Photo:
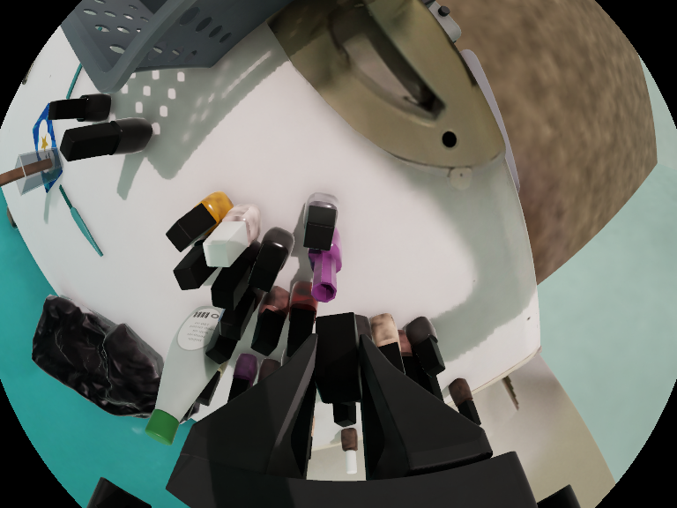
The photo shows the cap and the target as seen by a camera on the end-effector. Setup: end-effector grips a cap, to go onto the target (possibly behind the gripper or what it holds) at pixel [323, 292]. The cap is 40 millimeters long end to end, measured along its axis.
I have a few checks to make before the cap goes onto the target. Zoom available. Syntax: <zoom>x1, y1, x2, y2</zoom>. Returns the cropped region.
<zoom>230, 270, 400, 440</zoom>
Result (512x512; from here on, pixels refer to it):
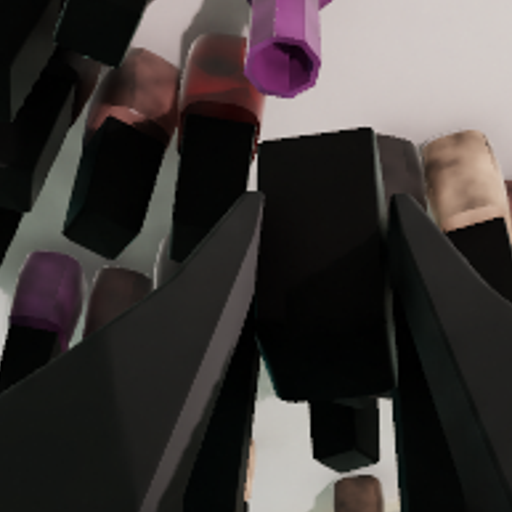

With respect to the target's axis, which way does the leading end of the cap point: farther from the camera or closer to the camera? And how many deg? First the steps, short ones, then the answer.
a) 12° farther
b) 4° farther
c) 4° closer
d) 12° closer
If it were straight, the cap would be seen about 43° from end-on
It's seen about 39° from end-on
Its back end leans 43 - 39 = 4° closer to the camera, so its leading end points farther from the camera
Answer: b

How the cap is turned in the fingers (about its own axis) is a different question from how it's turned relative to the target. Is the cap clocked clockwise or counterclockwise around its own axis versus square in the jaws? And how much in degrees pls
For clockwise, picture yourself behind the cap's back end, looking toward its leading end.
counterclockwise, 10°

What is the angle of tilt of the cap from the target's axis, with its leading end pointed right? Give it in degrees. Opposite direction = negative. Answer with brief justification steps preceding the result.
Leading end at [323, 179]
30 mm back along its center line: [327, 312]
If it were straight, that would be at [329, 323]
The difference has a component of 2.2 px left
At about 7.25 px/mm, that's 2.2 / 7.25 = 0.3 mm
Its back end leans asin(0.3 / 30) = 1° that way, so its leading end points right
Answer: +1

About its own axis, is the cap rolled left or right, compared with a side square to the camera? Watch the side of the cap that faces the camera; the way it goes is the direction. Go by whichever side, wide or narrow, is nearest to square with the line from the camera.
left

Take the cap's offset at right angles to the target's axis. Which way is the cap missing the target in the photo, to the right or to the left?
It's missing it to the right.

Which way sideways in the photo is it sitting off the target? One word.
right

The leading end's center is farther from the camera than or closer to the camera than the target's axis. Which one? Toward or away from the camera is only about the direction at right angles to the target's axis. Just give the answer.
farther

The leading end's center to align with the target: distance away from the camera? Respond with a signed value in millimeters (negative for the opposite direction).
-6.0

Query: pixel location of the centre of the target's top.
[281, 67]

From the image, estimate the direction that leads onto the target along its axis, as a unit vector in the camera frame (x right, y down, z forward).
[-0.03, -0.44, 0.90]

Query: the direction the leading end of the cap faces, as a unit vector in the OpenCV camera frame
[-0.02, -0.36, 0.93]

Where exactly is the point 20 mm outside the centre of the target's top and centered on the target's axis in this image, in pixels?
[279, 135]

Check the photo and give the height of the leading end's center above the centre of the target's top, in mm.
24.8 mm

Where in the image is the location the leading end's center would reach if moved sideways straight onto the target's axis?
[279, 153]

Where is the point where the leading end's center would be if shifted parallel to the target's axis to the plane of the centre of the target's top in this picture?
[320, 92]

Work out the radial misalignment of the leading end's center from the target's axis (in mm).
9.5 mm

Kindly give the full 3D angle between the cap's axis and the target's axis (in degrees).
5°
